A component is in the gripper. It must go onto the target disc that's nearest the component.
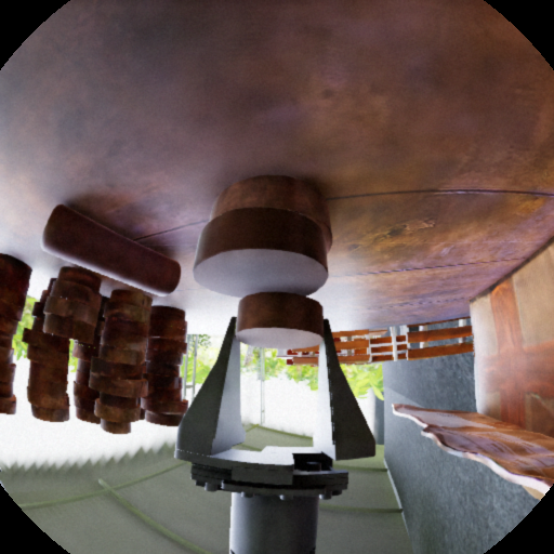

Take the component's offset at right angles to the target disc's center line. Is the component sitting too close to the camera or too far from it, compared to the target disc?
Too far
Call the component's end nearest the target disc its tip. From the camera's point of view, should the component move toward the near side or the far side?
Toward the near side.
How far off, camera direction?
34 mm too far from the camera.
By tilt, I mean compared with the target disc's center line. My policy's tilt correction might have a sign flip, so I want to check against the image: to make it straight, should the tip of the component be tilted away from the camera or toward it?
The tip should be tilted toward the camera.
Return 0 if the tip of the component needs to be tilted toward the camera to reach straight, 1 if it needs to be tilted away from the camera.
0
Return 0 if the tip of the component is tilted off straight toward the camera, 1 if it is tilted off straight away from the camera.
1
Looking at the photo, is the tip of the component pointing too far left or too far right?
It's pointing too far right.
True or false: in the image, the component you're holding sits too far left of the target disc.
False
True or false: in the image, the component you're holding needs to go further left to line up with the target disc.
True
